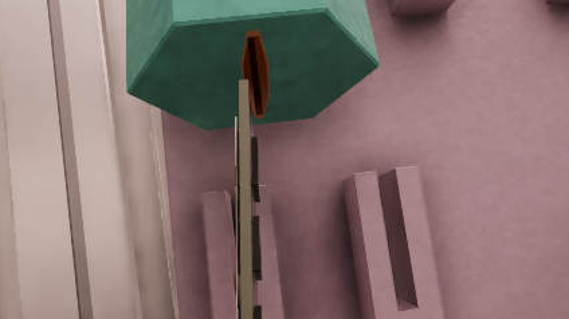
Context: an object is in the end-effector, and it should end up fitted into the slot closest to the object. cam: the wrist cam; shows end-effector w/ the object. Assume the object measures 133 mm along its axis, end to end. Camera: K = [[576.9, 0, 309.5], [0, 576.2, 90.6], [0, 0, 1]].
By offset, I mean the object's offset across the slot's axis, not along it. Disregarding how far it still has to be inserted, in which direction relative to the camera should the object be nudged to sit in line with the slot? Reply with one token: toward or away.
away

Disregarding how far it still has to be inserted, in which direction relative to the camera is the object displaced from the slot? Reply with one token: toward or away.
toward

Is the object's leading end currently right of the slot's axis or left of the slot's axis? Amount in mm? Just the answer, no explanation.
left, 2.4 mm

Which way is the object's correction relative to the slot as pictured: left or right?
Right

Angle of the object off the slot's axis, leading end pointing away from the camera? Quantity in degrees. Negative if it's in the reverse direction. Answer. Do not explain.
-2

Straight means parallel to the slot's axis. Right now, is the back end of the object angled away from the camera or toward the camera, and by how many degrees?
Away from the camera, 2 degrees

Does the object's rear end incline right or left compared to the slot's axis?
left

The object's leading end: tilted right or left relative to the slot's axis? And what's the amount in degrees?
right, 5 degrees

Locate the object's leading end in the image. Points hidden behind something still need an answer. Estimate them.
(248, 116)

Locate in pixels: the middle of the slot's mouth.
(256, 80)

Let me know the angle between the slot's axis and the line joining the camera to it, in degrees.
62 degrees

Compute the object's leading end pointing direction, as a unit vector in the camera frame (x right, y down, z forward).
[-0.06, -0.91, 0.42]

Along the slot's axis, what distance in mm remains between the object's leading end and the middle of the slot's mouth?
8.5 mm

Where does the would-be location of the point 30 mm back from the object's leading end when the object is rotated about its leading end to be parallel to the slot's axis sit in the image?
(265, 279)

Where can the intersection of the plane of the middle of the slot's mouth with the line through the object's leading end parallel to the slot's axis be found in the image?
(243, 77)
